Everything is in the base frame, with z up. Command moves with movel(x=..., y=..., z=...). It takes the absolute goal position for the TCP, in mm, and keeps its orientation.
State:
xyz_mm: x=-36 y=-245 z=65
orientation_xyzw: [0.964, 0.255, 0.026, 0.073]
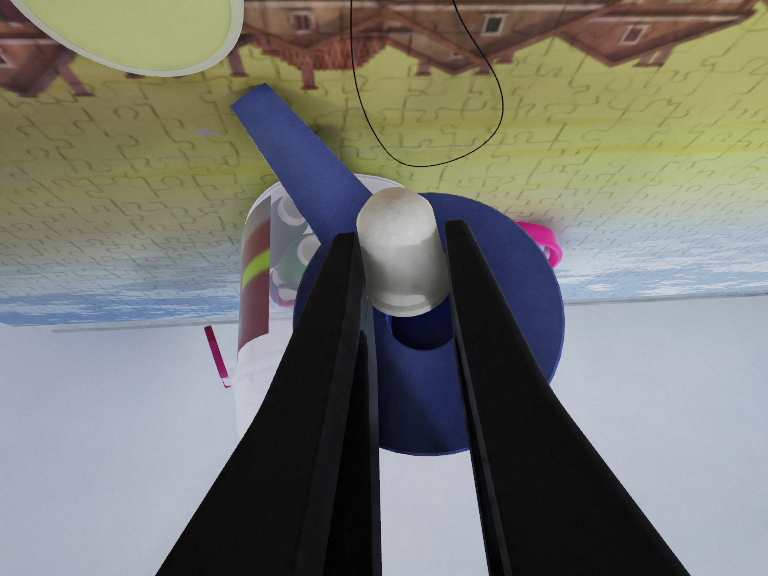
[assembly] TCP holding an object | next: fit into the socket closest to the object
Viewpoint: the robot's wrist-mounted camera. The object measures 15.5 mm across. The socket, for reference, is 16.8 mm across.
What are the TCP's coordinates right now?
x=-36 y=-245 z=65

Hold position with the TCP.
movel(x=-36, y=-245, z=65)
